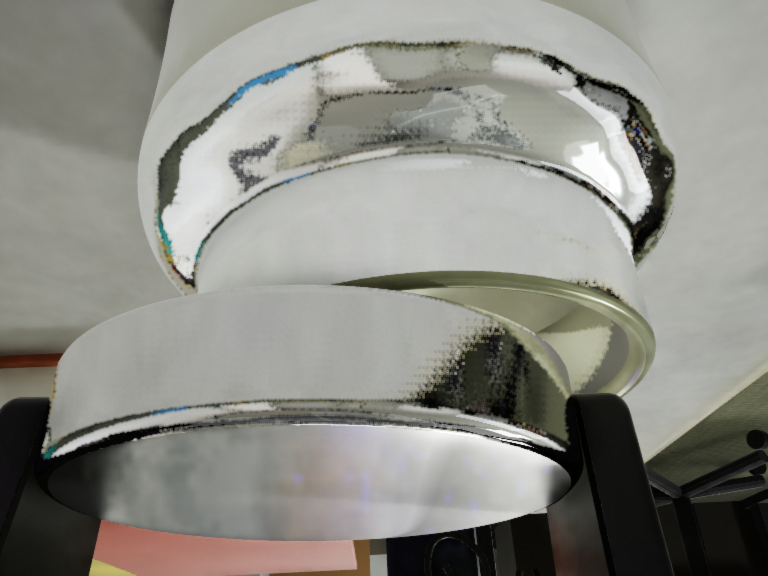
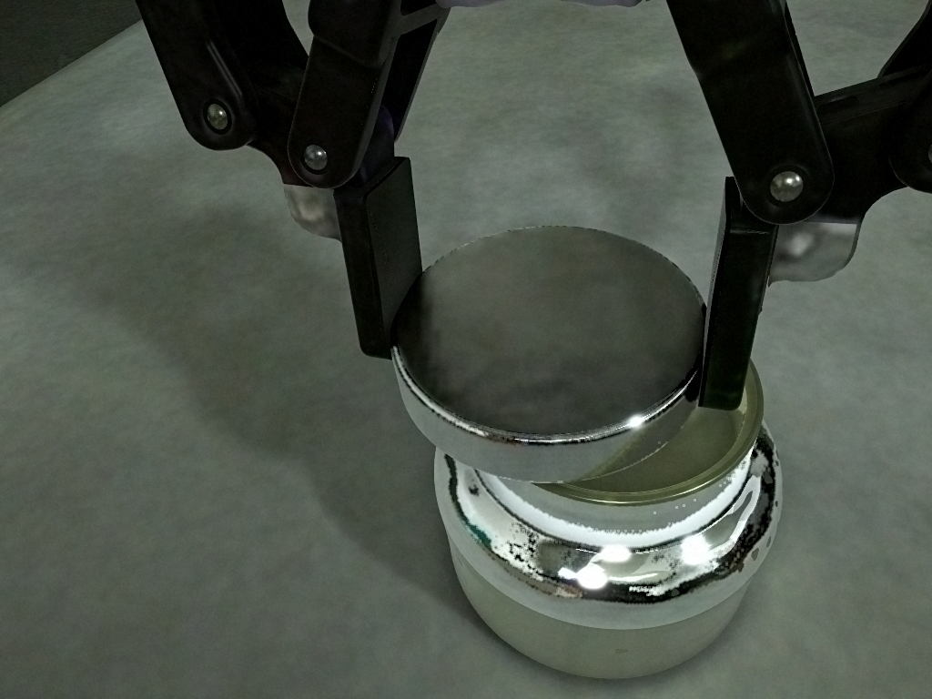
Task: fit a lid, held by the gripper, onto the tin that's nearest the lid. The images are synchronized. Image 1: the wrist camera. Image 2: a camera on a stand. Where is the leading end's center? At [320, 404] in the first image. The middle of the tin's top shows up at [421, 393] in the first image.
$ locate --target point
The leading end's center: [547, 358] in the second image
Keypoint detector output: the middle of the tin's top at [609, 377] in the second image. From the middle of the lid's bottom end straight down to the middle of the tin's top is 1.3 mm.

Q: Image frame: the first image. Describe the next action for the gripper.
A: Move the lid 13.5 mm to the right and 1.3 mm away from the viewer. Then push it straight on.
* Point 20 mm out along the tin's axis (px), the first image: [434, 551]
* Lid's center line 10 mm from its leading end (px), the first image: [318, 481]
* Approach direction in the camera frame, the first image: [-0.05, -0.87, 0.50]
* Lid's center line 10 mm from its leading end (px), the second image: [546, 323]
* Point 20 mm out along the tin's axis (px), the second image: [616, 305]
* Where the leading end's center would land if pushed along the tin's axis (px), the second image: [547, 362]
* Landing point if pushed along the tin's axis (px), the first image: [320, 394]
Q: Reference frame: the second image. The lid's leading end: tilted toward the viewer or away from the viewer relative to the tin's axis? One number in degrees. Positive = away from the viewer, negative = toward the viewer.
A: 0.0
